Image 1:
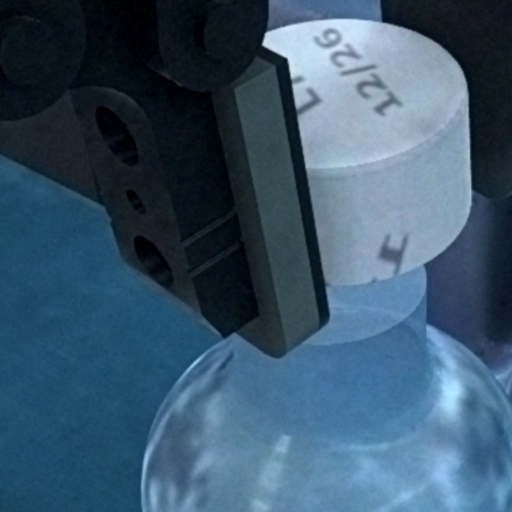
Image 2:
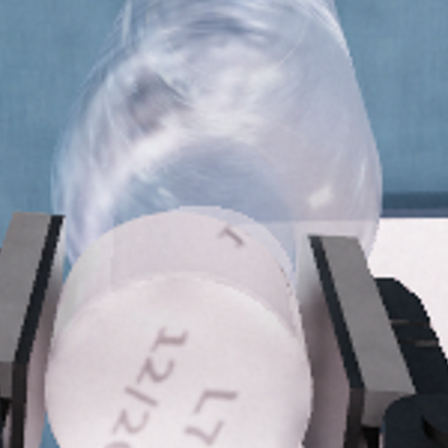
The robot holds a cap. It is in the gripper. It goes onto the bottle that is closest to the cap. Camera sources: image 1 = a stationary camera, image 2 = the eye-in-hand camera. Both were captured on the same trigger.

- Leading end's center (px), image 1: (343, 203)
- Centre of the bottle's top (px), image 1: (327, 279)
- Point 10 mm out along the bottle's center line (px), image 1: (323, 215)
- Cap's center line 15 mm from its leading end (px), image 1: (331, 101)
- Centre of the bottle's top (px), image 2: (204, 290)
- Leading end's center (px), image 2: (177, 324)
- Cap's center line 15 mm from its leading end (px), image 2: (177, 391)
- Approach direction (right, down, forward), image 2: [0.11, -0.19, 0.98]
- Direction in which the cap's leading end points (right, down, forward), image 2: [0.03, -0.19, 0.98]
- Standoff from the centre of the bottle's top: 10.7 mm
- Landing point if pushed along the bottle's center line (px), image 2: (183, 284)
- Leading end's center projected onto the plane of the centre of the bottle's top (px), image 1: (347, 271)

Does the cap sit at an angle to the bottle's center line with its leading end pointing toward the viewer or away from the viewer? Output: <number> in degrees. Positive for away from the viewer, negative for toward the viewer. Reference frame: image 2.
1

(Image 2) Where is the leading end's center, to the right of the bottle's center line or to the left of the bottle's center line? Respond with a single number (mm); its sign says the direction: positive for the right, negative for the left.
-3.0

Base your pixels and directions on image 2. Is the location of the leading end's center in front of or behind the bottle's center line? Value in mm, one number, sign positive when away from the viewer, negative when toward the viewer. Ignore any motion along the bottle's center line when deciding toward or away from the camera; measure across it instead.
-0.4

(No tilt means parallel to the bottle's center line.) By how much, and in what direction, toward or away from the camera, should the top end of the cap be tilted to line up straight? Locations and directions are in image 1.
3° away from the camera

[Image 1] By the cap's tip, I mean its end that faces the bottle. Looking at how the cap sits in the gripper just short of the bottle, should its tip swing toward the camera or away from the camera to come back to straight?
Its tip should swing 3° toward the camera.

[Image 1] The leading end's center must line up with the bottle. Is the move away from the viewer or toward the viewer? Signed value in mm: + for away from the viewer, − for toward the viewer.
-1.5

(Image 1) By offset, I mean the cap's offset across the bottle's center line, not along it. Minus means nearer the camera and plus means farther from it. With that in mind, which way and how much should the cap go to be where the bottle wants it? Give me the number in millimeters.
-1.5 mm
